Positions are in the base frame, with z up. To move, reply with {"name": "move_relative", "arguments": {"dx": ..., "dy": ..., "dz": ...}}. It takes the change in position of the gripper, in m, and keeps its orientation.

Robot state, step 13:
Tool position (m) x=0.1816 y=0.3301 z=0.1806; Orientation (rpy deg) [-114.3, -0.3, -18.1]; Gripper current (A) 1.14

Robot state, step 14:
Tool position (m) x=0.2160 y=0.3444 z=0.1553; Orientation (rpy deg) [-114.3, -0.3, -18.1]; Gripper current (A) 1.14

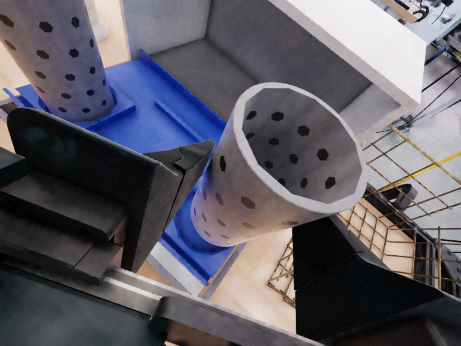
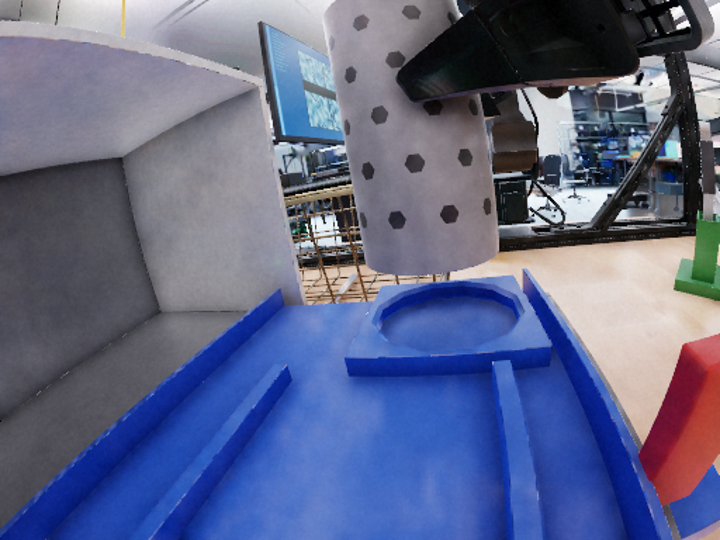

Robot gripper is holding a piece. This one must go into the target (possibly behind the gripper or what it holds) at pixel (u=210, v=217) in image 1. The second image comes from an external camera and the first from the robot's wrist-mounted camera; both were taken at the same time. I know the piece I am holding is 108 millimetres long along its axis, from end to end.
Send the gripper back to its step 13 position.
{"name": "move_relative", "arguments": {"dx": -0.0344, "dy": -0.0143, "dz": 0.0253}}
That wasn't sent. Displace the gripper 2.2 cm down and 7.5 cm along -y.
{"name": "move_relative", "arguments": {"dx": 0.0000, "dy": -0.0750, "dz": -0.0220}}
